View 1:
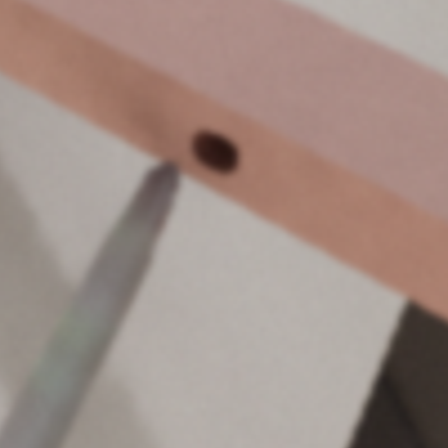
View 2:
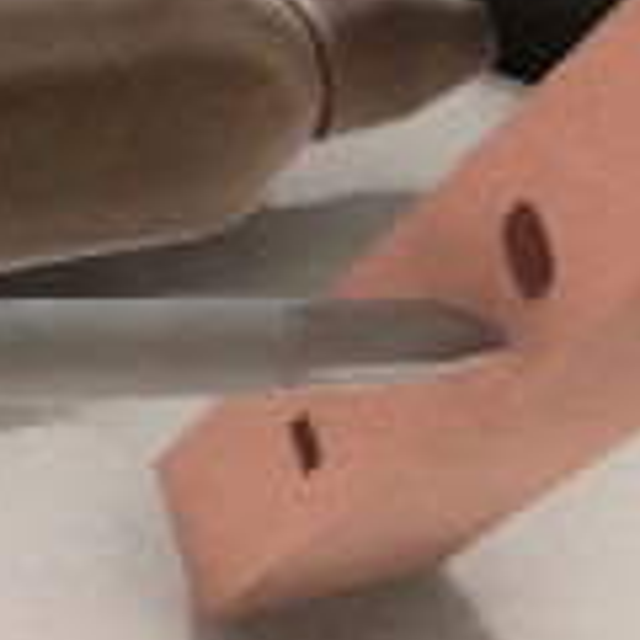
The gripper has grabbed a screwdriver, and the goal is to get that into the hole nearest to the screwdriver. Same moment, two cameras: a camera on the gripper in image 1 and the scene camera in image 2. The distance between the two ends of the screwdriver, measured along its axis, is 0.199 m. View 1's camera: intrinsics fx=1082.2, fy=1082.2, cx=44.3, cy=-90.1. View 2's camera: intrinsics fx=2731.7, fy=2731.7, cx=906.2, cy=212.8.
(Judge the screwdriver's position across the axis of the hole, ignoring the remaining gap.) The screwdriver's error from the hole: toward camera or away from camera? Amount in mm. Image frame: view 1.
Away from camera, 5.0 mm.
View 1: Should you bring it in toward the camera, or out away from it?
In toward the camera
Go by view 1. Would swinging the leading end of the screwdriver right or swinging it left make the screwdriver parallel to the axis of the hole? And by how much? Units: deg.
right, 5°
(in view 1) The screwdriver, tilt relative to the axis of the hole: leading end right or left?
left
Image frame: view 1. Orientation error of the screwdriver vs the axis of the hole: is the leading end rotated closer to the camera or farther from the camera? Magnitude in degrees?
farther, 9°
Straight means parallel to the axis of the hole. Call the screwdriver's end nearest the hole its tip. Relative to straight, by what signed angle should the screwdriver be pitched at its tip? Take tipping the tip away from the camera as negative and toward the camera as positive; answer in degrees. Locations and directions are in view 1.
+9°
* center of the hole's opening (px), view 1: (215, 152)
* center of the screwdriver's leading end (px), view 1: (172, 165)
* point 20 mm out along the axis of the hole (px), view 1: (139, 267)
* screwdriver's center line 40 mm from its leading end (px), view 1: (43, 413)
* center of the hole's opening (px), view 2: (528, 251)
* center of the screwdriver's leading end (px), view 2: (503, 341)
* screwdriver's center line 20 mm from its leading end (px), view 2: (199, 346)
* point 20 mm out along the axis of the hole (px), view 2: (218, 310)
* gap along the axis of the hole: 1.3 mm
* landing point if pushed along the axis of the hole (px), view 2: (522, 337)
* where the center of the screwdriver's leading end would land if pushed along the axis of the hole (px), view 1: (177, 158)
